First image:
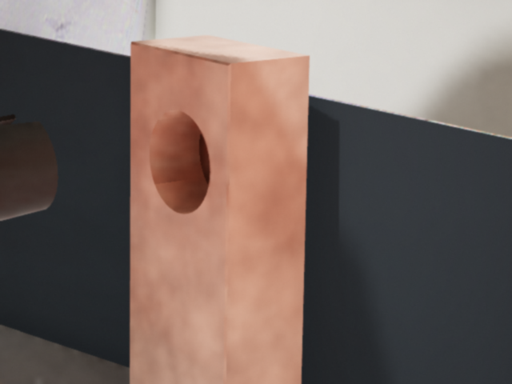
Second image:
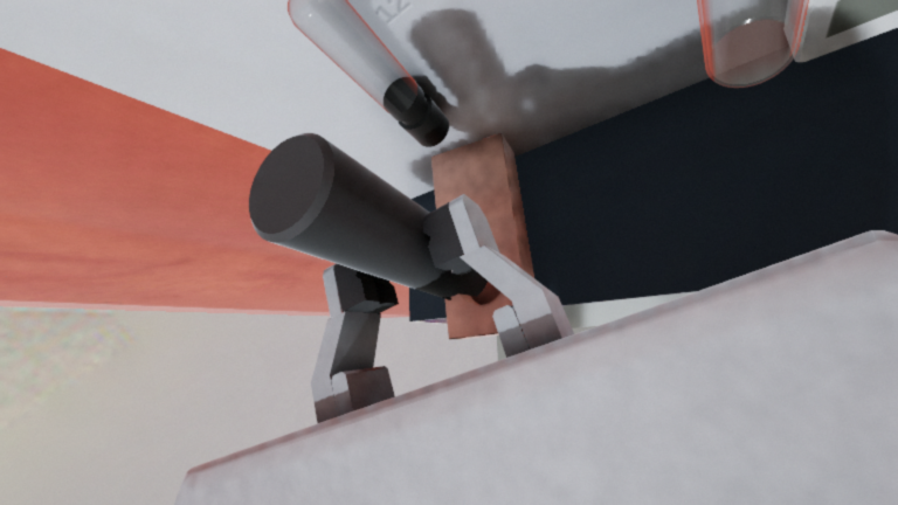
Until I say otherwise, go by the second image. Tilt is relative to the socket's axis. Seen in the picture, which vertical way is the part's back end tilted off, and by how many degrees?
Up, 3°
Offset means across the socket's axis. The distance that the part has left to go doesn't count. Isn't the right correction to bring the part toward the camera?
No
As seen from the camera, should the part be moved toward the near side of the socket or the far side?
far
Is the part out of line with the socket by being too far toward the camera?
Yes
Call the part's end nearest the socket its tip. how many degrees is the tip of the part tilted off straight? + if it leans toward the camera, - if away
+3°
